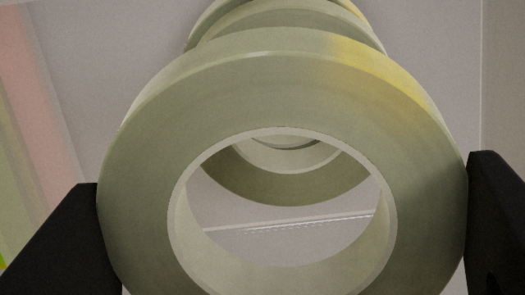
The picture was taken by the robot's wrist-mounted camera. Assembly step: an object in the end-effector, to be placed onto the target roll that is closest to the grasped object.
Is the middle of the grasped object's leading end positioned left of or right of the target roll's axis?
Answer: left

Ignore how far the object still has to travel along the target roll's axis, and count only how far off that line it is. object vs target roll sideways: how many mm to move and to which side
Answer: 1 mm, right

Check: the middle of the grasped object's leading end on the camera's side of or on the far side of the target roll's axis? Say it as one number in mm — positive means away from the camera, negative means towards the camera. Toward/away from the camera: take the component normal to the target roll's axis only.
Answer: -12

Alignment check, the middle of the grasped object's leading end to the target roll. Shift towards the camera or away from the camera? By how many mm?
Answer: 12 mm away

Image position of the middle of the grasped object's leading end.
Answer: (282, 190)

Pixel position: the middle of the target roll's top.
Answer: (289, 115)

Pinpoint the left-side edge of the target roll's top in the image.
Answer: (178, 117)

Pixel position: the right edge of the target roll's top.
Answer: (401, 113)

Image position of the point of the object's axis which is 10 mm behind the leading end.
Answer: (281, 228)

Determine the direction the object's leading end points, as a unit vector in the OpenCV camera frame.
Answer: [0.04, -0.47, 0.88]

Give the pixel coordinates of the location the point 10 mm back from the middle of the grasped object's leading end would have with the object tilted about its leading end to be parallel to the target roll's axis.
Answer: (282, 228)

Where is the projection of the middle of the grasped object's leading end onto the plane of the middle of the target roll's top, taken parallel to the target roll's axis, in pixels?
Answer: (281, 67)

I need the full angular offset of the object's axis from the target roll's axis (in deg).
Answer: 0.8
